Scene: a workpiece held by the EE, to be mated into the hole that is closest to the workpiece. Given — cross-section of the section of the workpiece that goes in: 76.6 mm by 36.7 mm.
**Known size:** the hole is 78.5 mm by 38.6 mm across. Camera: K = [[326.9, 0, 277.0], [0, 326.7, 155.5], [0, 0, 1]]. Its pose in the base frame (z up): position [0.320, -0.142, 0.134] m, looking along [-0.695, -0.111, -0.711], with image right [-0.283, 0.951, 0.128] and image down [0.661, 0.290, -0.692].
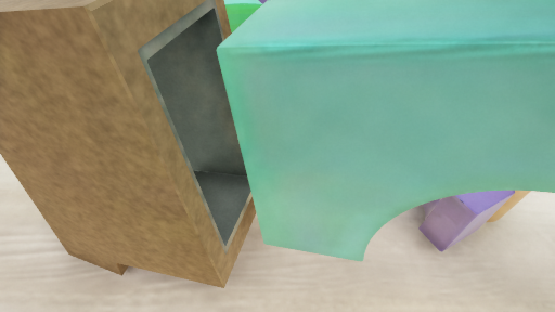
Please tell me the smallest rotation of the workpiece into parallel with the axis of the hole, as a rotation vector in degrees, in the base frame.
[1, 0, 0]
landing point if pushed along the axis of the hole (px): (220, 130)
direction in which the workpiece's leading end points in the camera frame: [-0.95, -0.10, 0.29]
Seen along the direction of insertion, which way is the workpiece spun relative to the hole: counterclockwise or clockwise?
It's spun clockwise.
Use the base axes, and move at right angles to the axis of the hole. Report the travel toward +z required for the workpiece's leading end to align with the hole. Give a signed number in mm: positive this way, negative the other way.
-2.3
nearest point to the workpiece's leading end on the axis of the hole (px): (263, 142)
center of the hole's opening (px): (220, 138)
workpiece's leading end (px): (263, 133)
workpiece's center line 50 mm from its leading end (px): (421, 146)
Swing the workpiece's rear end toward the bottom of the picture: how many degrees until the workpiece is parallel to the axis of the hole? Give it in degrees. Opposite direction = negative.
0
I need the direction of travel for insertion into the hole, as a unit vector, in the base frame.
[0.00, -0.96, -0.28]
